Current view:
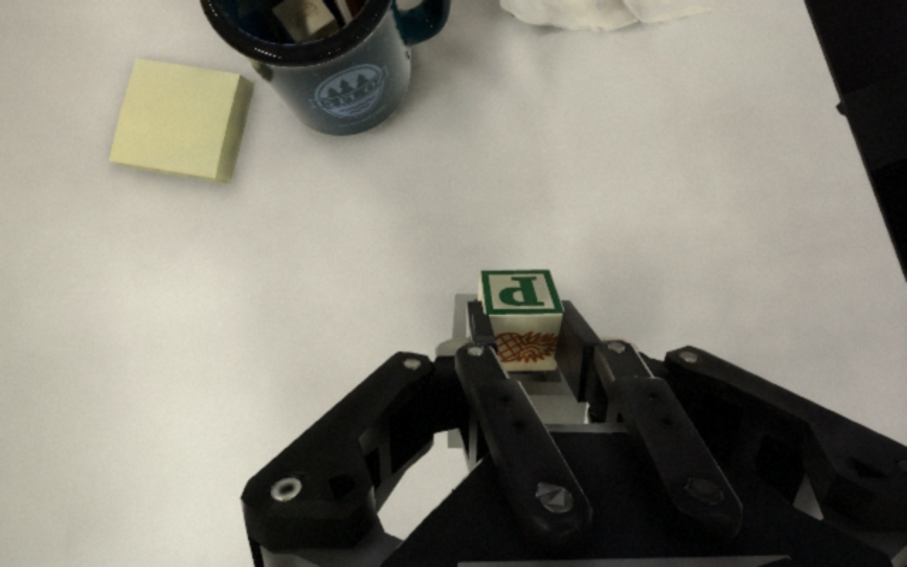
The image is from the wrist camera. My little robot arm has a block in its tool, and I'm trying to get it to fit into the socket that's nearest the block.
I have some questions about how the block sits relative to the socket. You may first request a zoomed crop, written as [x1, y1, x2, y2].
[400, 240, 580, 420]
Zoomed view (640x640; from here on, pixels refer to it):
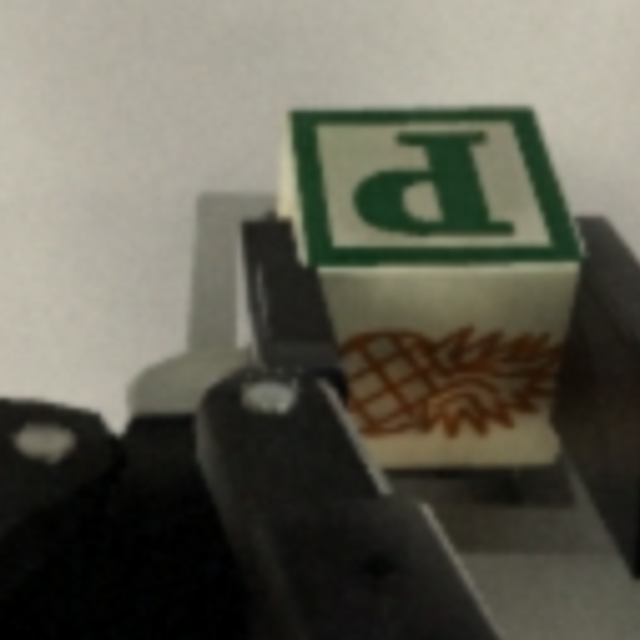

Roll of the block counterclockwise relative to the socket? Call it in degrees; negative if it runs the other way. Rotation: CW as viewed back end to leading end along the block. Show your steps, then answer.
Across its leading end, its midline runs from (282, 381) to (529, 377)
Matched to the socket, that would run from (282, 376) to (530, 381)
So it's rolled about 3° counterclockwise
=> 3

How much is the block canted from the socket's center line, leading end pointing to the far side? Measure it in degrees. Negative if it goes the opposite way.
15

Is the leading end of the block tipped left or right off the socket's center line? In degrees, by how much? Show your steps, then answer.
Leading end at (406, 379)
20 mm back along its center line: (420, 248)
If it were straight, that would be at (415, 225)
The difference has a component of 6.2 px right
At about 8.93 px/mm, that's 6.2 / 8.93 = 0.7 mm
Its back end leans asin(0.7 / 20) = 2° that way, so its leading end points left
=> 2 degrees left

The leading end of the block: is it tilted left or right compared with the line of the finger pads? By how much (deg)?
1 degree right

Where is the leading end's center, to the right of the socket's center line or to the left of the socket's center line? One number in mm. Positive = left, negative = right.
0.7

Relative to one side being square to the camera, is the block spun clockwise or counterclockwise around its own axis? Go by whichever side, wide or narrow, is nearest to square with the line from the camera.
Counterclockwise

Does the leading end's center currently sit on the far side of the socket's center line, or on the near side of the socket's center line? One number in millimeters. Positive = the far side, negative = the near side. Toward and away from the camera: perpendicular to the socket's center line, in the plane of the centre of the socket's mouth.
1.6

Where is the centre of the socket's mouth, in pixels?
(409, 425)

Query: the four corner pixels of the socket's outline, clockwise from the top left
(267, 356), (527, 361), (578, 508), (271, 501)

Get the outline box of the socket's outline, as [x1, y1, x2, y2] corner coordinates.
[267, 356, 578, 508]

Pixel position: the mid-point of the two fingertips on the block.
(419, 299)

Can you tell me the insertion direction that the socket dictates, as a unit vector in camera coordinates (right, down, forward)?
[0.00, 0.94, 0.35]

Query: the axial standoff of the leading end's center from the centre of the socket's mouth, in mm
5.3

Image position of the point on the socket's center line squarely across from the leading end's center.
(411, 386)

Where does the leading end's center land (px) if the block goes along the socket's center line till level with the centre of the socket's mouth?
(404, 418)
